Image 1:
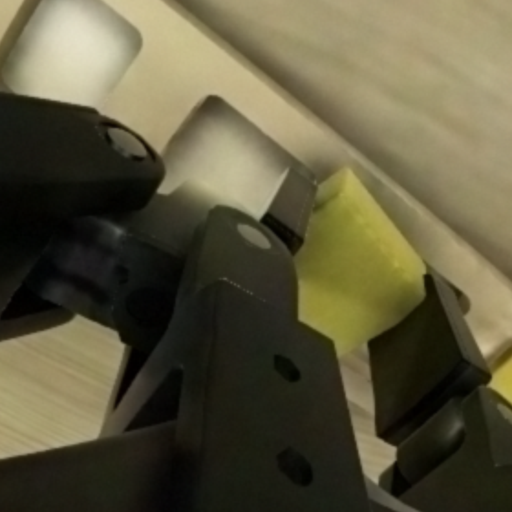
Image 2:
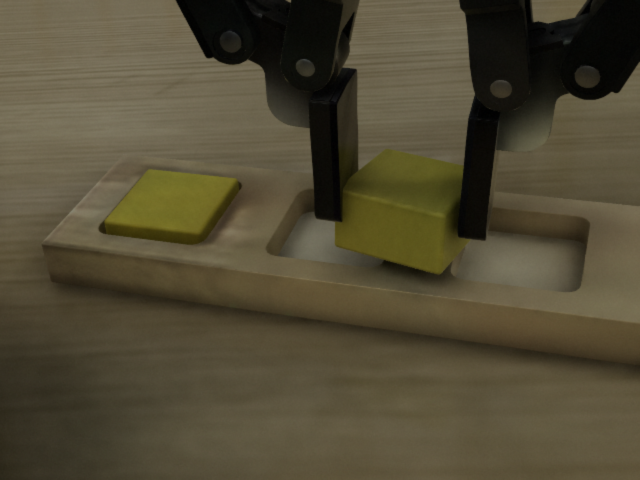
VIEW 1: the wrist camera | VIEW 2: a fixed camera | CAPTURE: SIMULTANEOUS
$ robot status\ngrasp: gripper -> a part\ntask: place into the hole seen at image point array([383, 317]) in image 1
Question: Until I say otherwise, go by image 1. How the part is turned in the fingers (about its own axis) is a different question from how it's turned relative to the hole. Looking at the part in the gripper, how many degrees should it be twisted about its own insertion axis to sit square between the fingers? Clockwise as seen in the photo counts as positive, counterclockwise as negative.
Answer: -14°
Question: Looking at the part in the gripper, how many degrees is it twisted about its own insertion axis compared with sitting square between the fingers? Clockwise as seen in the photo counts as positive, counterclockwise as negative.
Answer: 14°
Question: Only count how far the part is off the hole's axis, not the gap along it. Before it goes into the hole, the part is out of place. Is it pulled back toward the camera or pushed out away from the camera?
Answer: Pulled back
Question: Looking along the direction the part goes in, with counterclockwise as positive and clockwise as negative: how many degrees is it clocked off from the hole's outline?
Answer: -12°
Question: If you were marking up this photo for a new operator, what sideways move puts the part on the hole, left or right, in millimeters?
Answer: Right, 9.7 mm
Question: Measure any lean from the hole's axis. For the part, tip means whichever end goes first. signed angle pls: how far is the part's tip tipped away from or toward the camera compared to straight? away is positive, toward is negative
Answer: -2°
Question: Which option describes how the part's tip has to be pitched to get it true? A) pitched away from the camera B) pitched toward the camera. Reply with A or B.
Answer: A
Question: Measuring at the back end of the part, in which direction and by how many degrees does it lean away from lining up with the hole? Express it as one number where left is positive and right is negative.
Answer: +6°
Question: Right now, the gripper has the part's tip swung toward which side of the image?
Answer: Right
